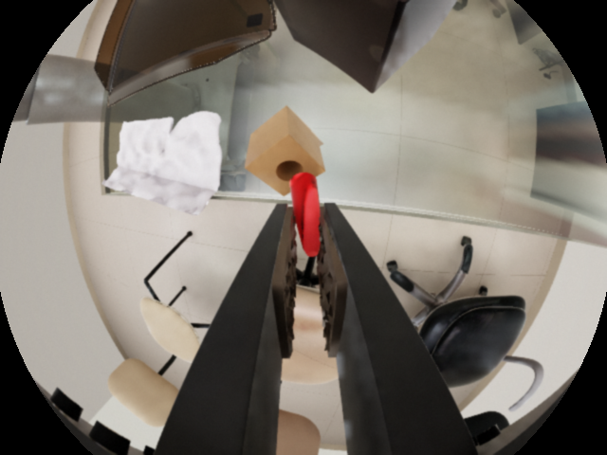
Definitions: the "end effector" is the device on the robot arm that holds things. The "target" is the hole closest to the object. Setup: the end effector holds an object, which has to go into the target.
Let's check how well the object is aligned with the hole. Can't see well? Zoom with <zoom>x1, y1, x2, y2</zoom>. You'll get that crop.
<zoom>200, 120, 390, 310</zoom>
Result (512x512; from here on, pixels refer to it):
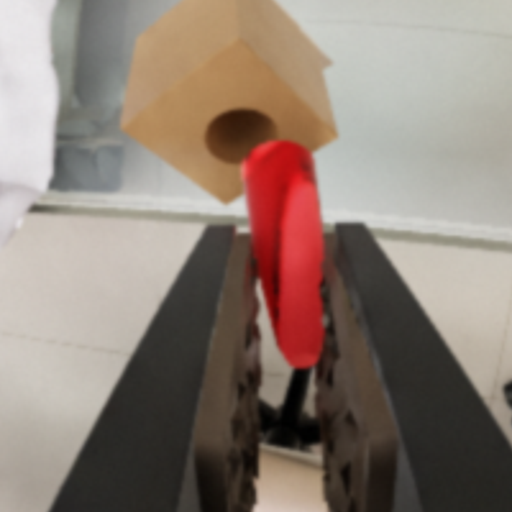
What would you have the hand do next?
Move the object 5.3 mm left and 2.7 mm away from the camera. Then push it straight in.
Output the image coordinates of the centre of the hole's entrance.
[241, 137]
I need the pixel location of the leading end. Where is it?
[278, 168]
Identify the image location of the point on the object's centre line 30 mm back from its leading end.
[301, 345]
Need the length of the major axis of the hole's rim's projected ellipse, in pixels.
75 px
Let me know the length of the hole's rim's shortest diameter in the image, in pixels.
56 px
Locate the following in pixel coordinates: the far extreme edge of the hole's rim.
[244, 164]
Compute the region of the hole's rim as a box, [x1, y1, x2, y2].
[204, 108, 279, 164]
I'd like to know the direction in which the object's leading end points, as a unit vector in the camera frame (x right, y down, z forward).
[-0.09, -0.82, 0.57]
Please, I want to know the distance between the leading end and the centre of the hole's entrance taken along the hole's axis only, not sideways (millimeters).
10.8 mm
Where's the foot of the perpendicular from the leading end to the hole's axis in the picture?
[244, 184]
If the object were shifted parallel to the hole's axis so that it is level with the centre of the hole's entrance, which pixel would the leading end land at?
[273, 122]
